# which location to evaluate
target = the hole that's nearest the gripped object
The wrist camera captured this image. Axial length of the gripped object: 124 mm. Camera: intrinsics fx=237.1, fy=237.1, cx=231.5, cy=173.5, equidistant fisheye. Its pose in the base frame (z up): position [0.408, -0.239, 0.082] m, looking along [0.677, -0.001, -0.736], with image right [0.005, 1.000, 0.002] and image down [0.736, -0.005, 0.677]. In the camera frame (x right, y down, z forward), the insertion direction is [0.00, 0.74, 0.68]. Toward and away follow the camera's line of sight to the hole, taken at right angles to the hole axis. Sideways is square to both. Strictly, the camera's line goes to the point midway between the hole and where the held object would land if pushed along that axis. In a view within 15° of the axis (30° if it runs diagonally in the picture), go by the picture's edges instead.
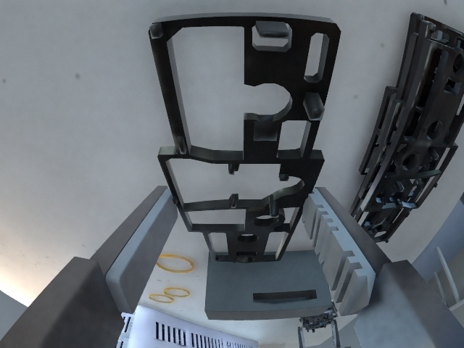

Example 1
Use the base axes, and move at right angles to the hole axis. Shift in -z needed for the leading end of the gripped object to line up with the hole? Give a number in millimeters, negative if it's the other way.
-16.2

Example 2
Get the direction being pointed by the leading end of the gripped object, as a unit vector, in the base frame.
[0.99, 0.03, -0.16]

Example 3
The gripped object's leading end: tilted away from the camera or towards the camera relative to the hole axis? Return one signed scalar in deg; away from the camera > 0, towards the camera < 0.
9

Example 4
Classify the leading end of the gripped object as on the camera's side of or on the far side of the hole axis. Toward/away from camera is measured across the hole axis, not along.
far side

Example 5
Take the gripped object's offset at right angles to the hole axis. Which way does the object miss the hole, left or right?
left

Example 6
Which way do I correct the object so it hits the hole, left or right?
right

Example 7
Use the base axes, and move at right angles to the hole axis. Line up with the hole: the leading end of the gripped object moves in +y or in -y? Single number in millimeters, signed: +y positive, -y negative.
26.0

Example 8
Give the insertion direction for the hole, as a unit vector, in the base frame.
[1.00, 0.00, 0.00]

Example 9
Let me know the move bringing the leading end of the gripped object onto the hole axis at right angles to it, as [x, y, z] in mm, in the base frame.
[0.0, 26.0, 16.2]

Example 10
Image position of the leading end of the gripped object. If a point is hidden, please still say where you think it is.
(246, 260)

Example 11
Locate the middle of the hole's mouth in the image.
(285, 297)

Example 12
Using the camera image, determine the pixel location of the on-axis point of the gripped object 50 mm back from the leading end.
(249, 222)

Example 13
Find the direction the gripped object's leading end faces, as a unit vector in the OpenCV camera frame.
[0.03, 0.62, 0.78]

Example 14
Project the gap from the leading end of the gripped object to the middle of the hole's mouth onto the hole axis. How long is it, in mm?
25.7 mm

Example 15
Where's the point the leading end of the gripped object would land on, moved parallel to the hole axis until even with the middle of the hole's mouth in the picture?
(244, 276)

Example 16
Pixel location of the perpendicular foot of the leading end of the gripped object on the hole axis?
(294, 283)

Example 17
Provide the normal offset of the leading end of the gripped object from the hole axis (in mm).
30.6 mm
